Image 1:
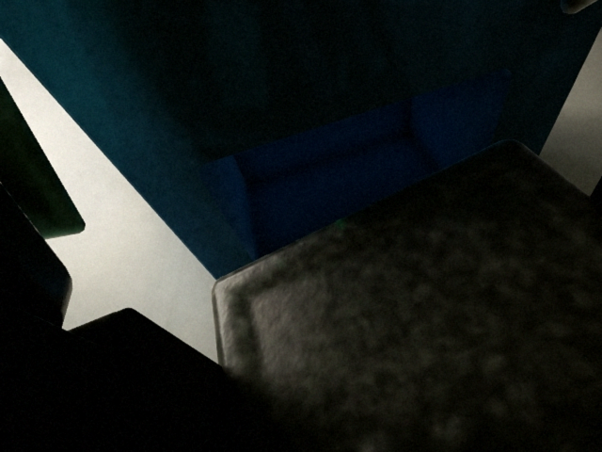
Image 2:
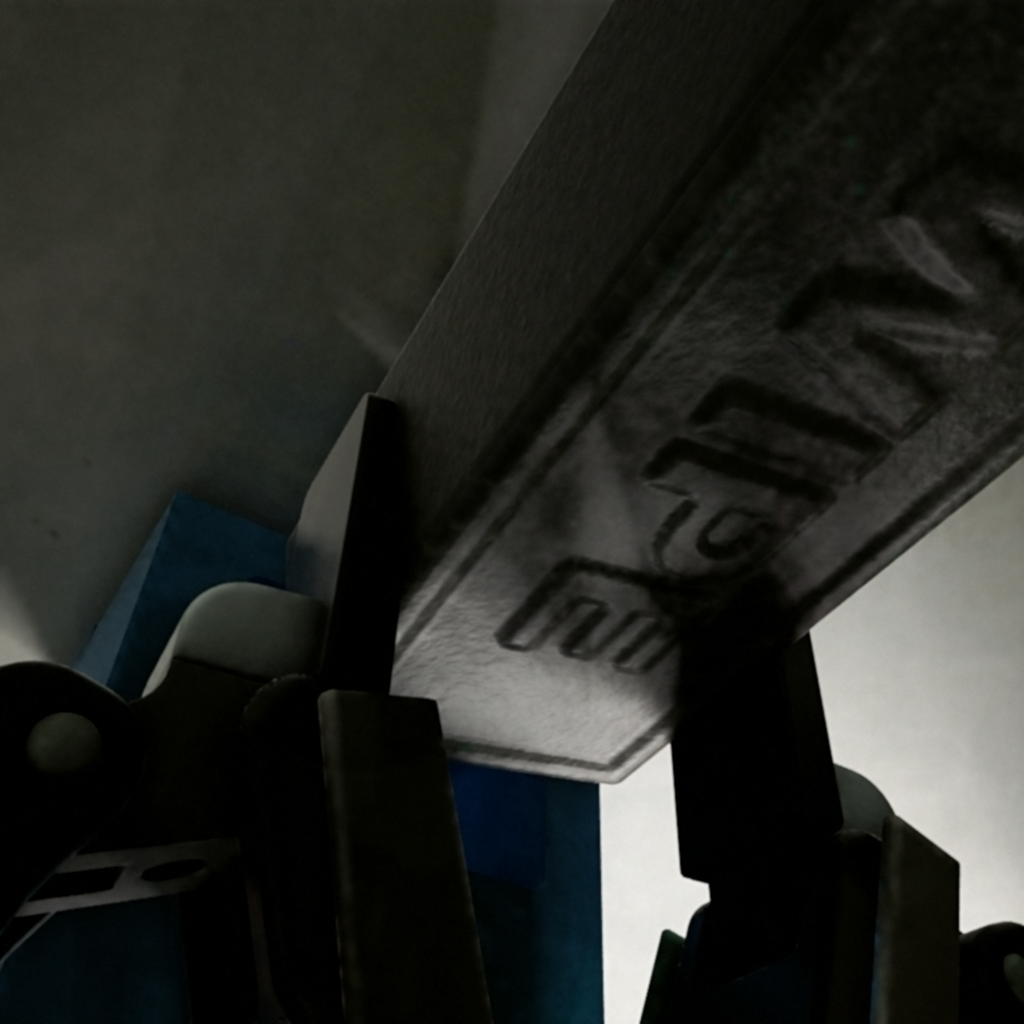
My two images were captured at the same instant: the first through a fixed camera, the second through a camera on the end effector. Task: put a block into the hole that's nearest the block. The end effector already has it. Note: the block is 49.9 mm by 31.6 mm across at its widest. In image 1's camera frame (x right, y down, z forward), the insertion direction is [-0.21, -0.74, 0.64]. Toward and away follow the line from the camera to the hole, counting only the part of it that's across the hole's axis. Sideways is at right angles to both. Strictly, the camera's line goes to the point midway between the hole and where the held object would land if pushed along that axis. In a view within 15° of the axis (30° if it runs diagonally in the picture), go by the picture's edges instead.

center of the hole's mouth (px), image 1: (359, 191)
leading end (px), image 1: (368, 255)
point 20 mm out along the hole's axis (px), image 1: (402, 278)
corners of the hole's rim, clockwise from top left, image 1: (193, 167), (516, 64), (470, 208), (260, 272)
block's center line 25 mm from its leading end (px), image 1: (444, 402)
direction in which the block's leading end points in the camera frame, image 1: [-0.27, -0.73, 0.62]
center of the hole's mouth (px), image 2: (394, 730)
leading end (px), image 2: (452, 667)
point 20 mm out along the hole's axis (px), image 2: (466, 662)
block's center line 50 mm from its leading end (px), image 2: (659, 431)
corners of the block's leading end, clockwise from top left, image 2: (283, 541), (581, 609), (618, 791), (280, 744)
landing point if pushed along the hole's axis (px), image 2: (413, 704)
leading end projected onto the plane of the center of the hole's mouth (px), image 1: (350, 212)
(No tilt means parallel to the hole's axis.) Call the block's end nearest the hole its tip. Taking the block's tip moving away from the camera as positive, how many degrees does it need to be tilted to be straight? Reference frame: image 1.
2°
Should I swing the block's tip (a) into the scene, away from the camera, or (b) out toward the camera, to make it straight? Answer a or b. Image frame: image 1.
a
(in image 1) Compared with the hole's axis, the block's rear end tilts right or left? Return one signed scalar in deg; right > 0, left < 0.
3
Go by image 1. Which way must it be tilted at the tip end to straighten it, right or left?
right
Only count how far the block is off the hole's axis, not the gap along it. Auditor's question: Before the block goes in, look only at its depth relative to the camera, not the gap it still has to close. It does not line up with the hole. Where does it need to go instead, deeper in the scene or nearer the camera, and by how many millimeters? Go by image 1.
Nearer the camera, 4.7 mm
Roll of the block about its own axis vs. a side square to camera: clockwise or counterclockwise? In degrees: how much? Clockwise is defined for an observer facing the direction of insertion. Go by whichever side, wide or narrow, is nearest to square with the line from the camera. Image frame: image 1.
clockwise, 2°
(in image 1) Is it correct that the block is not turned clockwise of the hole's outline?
Yes
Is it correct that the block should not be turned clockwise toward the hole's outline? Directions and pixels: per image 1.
No
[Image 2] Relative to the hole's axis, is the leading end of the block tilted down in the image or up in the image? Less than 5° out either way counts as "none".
none
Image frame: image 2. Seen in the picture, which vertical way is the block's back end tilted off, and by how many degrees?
Up, 4°
